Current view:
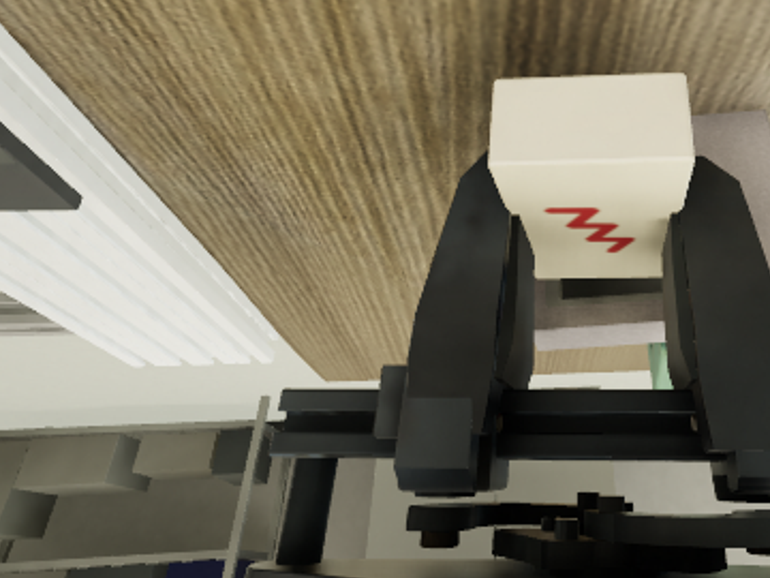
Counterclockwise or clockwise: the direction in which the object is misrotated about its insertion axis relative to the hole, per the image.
clockwise
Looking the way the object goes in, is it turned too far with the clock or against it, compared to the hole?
With it
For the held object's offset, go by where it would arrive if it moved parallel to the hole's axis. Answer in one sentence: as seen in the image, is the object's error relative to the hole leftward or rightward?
Its error is leftward.
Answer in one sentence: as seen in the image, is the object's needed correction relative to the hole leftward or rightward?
Its needed correction is rightward.
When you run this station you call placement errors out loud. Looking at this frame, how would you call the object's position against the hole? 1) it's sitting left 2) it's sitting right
1
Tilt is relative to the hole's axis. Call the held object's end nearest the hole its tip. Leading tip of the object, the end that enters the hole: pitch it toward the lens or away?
Toward the lens
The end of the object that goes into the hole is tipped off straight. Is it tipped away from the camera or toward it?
away
